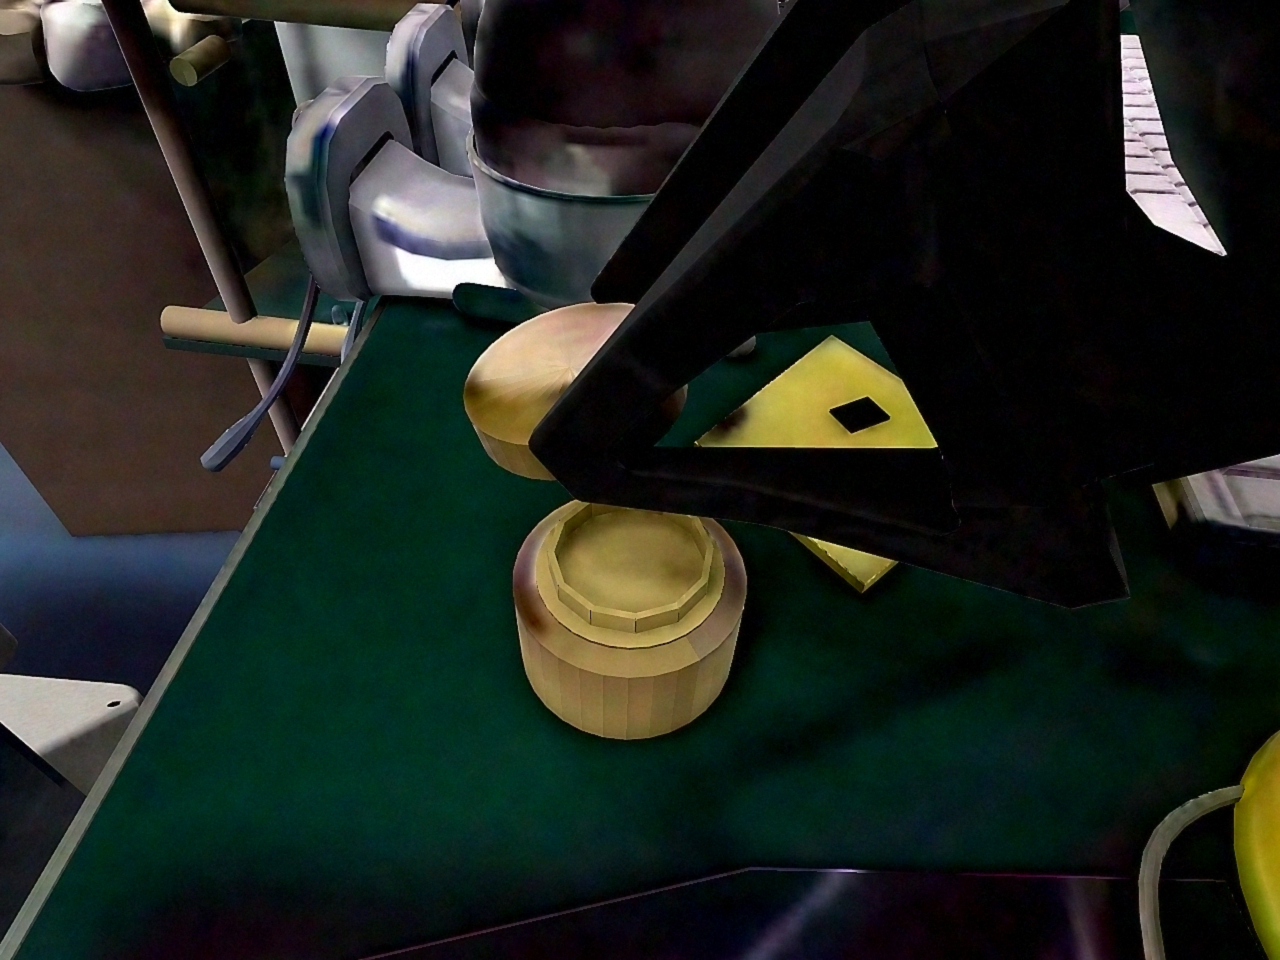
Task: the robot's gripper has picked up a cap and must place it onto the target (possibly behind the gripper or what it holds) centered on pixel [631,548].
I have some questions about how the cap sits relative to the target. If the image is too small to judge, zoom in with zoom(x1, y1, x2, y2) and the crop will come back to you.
zoom(370, 260, 850, 740)
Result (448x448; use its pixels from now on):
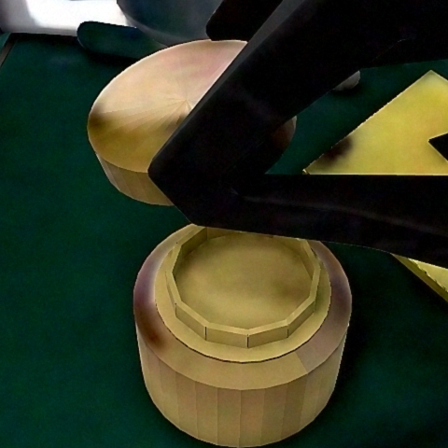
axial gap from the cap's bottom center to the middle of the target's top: 30.7 mm
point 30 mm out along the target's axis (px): [247, 169]
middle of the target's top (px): [243, 269]
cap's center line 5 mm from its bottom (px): [191, 113]
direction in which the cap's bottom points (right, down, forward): [0.21, 0.68, 0.70]
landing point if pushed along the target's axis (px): [200, 235]
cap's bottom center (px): [197, 132]

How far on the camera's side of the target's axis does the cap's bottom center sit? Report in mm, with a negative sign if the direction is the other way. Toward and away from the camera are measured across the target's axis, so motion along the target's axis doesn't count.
-10.2

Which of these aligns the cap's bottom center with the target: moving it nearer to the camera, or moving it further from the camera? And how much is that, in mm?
10.2 mm nearer

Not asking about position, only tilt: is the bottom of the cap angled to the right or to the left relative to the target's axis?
right

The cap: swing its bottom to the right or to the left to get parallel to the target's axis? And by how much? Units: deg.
14° left

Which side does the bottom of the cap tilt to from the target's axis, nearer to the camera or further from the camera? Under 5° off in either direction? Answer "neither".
neither

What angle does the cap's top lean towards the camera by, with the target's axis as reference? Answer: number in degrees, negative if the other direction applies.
0
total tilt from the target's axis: 14°
